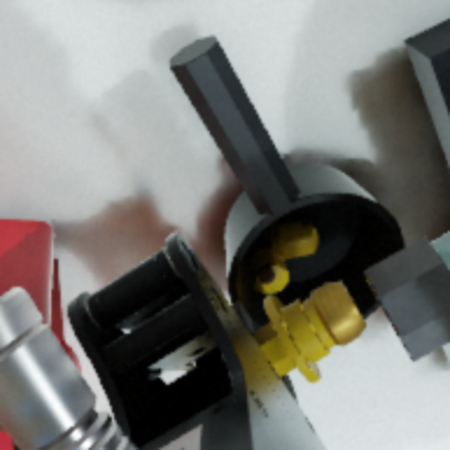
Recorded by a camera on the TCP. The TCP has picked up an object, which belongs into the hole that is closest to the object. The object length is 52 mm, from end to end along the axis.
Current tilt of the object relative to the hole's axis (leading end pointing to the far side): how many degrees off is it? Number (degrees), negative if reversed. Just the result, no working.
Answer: +0.8
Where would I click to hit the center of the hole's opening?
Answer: [387, 316]
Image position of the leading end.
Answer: [354, 303]
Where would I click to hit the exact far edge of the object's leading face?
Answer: [355, 303]
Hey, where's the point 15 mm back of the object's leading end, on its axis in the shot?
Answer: [309, 329]
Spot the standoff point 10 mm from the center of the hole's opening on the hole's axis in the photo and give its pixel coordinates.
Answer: [356, 333]
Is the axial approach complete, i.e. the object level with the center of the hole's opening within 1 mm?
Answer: no
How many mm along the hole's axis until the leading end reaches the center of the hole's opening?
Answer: 6.4 mm
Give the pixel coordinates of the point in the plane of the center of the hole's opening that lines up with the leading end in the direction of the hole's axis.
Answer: [374, 292]
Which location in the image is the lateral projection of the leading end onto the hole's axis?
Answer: [367, 327]
